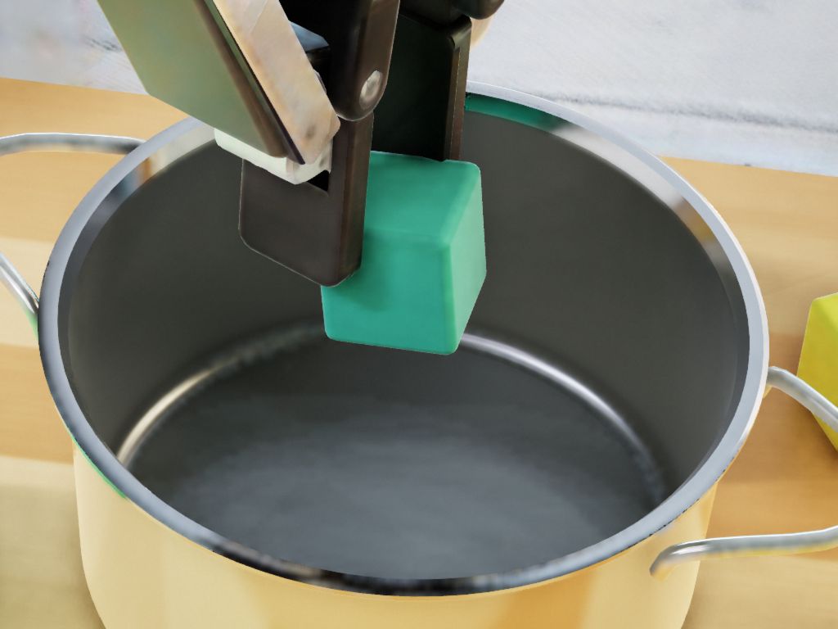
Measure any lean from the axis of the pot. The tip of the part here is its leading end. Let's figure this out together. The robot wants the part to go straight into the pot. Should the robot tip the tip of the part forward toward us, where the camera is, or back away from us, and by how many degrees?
Back away from us, 5 degrees.
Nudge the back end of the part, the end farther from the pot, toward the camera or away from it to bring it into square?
Toward the camera
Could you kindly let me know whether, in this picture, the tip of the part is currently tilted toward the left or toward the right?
The tip is tilted toward the right.
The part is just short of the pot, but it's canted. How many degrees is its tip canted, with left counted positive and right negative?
-7°
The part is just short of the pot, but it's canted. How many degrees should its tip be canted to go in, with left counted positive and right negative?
+7°
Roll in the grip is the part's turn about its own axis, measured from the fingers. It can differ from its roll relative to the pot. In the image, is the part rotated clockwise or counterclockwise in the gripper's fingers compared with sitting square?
counterclockwise
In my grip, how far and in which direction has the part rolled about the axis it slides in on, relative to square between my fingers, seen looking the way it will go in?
19° counterclockwise
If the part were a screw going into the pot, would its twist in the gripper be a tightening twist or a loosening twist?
It would be a loosening twist of 19 degrees.
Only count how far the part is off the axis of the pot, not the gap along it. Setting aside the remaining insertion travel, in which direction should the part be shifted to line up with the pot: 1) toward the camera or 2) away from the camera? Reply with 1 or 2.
2
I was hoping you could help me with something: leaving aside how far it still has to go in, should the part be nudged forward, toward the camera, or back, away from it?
back
